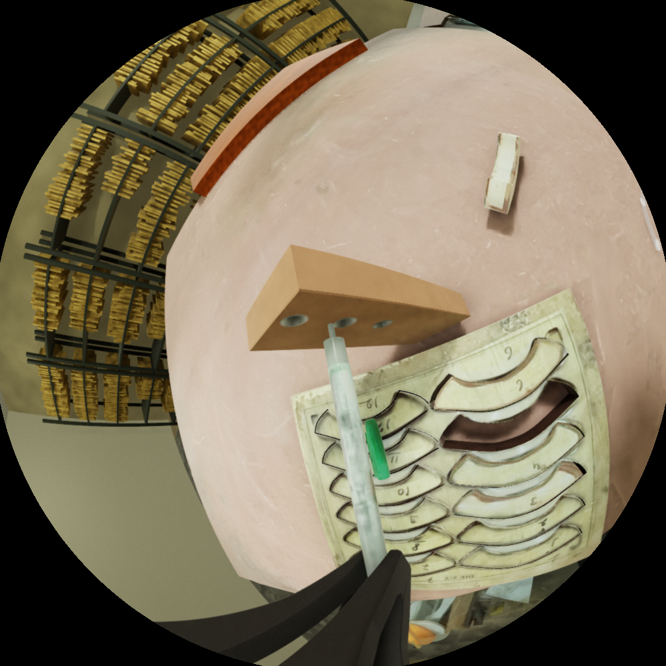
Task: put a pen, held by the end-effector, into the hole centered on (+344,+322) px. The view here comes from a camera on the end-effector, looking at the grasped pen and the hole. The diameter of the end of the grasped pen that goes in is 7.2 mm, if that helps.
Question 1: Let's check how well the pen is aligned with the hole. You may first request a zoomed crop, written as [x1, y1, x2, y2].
[250, 270, 400, 420]
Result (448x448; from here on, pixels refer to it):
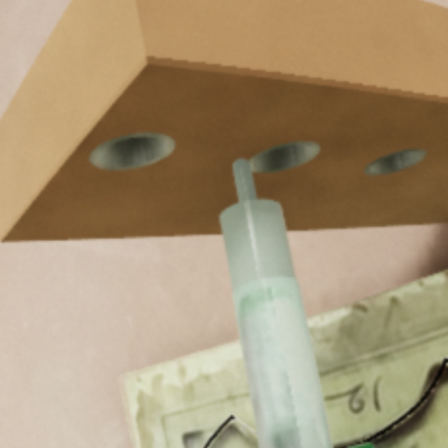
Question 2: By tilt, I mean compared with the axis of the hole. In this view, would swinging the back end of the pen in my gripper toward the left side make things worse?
Yes
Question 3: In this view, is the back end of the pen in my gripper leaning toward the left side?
Yes
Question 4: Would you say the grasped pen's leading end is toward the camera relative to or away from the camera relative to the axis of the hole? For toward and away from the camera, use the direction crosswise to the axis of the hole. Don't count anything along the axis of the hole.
Toward
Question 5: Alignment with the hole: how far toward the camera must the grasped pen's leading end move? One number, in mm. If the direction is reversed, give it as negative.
-8.6
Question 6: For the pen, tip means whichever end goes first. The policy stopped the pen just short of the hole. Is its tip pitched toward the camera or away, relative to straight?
Its tip is pitched away from the camera.
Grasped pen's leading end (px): [240, 159]
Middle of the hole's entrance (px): [283, 157]
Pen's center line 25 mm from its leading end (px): [279, 363]
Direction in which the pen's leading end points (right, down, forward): [-0.17, -0.88, 0.43]
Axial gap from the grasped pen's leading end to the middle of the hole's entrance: 1.9 mm
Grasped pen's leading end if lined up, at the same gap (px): [287, 171]
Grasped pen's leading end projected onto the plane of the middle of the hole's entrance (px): [236, 145]
